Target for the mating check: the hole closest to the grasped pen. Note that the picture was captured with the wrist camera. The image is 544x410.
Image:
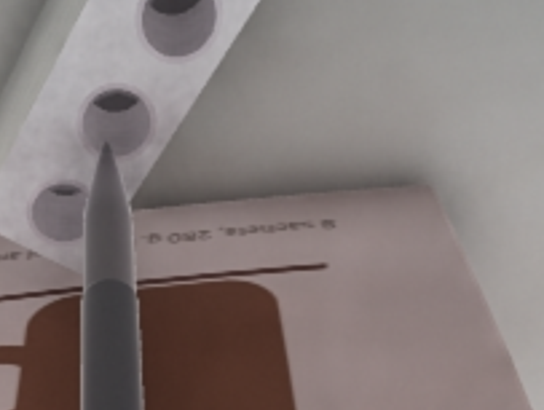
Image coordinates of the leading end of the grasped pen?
(106, 143)
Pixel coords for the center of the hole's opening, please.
(116, 123)
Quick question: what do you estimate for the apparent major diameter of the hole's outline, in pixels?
69
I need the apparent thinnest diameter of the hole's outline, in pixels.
67
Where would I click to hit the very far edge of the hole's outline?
(116, 156)
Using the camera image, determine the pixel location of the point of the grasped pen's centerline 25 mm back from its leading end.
(107, 232)
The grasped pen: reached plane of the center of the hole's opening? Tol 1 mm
Yes
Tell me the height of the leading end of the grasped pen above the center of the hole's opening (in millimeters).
0.0
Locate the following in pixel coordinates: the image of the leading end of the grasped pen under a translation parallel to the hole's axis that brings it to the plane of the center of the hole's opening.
(106, 143)
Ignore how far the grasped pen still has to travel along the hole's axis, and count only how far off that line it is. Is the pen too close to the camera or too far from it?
Too far
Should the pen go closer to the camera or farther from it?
Closer
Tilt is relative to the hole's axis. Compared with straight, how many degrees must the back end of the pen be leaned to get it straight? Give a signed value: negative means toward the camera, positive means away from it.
-5°
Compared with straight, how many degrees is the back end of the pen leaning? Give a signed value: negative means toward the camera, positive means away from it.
+5°
